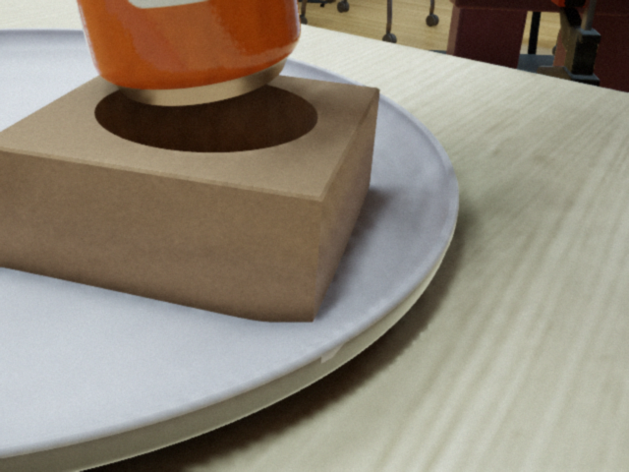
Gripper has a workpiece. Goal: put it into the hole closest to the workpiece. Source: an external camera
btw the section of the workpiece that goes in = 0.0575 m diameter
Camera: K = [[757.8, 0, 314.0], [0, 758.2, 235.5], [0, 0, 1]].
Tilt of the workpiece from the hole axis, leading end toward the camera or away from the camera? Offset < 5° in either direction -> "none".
none

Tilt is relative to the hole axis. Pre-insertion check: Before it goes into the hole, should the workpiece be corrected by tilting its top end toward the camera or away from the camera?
Its top end should be tilted 3° away from the camera.

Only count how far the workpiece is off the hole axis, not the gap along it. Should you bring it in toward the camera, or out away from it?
In toward the camera

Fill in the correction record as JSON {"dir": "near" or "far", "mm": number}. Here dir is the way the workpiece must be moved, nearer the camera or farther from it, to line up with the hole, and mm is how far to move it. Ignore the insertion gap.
{"dir": "near", "mm": 16.5}

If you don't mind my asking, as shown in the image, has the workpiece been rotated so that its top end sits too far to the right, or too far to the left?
Its top end sits 10° too far to the left.

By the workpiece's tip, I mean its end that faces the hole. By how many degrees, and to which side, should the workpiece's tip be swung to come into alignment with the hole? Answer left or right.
10 degrees, left

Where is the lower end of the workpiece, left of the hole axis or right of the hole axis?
Left

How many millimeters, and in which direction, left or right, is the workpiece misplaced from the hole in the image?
1.4 mm, left

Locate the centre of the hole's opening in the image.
(208, 110)

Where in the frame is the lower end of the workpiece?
(203, 74)

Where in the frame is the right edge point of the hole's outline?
(317, 112)

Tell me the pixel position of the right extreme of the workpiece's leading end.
(286, 62)

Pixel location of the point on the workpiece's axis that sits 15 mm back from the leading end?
(193, 21)

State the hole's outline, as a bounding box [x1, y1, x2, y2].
[94, 77, 318, 152]

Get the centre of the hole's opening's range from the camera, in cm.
20.6 cm

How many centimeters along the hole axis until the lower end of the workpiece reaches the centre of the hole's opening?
0.48 cm

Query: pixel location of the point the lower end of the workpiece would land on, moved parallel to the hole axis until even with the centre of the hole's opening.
(203, 90)

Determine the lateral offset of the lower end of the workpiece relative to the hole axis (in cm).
1.65 cm
